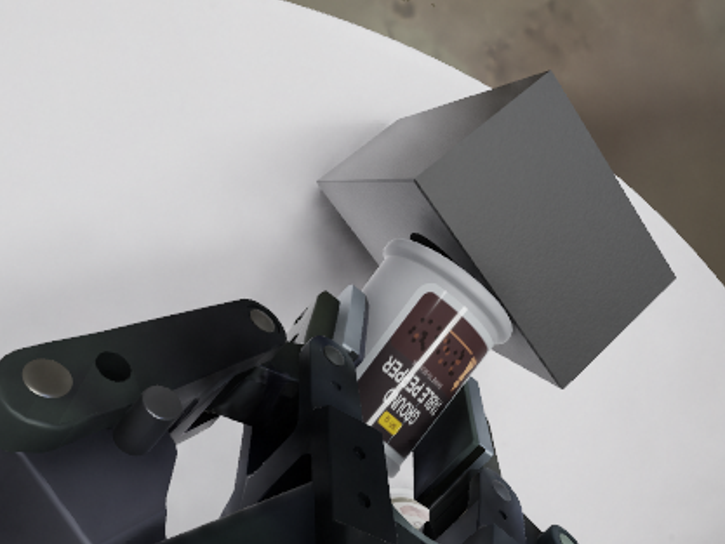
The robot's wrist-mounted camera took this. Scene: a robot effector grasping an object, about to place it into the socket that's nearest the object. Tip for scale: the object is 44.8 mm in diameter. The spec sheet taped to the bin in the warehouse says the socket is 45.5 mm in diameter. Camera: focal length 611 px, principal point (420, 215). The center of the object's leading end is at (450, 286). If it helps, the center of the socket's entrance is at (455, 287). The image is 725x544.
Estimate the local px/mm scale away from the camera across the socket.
0.7
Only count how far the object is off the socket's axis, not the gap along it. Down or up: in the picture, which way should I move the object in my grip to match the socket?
down
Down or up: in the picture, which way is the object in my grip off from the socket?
up
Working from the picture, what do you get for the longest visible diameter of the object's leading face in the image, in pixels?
152 px
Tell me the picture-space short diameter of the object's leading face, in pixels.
41 px
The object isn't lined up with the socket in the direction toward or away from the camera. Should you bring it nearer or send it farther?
Farther
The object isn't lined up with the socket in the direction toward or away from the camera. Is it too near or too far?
Too near
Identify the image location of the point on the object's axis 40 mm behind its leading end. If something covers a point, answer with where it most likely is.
(364, 398)
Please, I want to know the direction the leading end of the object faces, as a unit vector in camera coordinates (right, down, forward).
[0.61, -0.73, 0.32]
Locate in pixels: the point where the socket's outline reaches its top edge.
(410, 234)
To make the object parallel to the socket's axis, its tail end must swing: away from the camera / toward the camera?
away
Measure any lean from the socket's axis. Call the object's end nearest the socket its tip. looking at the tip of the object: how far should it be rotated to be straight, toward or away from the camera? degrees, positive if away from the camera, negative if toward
-4°
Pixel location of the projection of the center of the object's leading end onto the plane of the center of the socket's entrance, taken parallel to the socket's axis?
(462, 276)
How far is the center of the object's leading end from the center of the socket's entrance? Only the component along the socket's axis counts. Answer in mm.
4.8 mm
